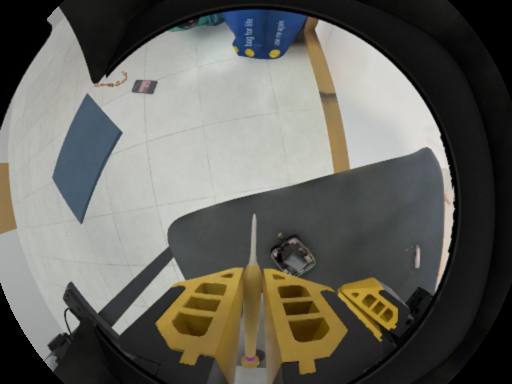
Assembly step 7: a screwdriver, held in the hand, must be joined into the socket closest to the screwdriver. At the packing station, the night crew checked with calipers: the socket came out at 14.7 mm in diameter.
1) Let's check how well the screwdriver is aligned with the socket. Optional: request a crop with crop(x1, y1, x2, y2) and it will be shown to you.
crop(180, 284, 280, 384)
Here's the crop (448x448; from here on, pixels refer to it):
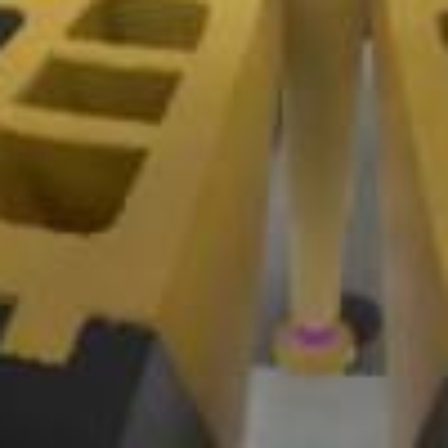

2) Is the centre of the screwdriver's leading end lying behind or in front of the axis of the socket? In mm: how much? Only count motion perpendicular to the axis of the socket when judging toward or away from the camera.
in front, 7.5 mm

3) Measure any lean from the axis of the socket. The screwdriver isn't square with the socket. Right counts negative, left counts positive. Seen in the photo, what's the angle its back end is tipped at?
-9°

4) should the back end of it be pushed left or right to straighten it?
left

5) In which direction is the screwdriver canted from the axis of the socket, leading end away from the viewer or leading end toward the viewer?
away

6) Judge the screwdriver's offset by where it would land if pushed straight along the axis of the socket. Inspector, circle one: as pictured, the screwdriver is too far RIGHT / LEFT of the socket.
Left

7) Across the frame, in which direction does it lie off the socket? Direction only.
left

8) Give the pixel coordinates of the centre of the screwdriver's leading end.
[314, 351]

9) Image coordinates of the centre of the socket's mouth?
[342, 321]

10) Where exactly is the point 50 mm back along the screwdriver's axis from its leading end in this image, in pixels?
[318, 201]

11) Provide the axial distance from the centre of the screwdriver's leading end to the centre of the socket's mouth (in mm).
3.4 mm

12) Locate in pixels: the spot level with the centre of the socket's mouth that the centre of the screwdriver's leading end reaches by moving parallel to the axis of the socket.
[317, 359]
